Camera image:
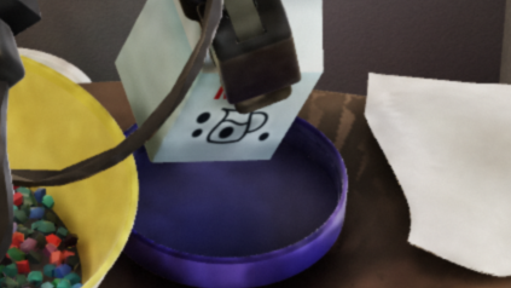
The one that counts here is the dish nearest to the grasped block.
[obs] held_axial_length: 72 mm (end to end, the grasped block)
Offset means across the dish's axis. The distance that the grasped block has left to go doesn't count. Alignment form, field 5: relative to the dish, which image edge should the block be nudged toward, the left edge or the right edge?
Right edge
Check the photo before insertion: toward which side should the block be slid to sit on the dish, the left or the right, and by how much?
The right, 12.2 mm
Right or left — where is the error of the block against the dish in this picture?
Left
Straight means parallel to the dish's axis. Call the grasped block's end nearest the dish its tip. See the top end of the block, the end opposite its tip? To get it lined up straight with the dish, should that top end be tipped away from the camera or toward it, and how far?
Away from the camera, 10 degrees.
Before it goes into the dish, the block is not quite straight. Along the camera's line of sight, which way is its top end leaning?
Toward the camera
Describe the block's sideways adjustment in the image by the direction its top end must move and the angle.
Left, 20°
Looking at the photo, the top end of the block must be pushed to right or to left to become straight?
left
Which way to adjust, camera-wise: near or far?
Near.
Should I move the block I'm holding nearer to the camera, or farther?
I should move it nearer.
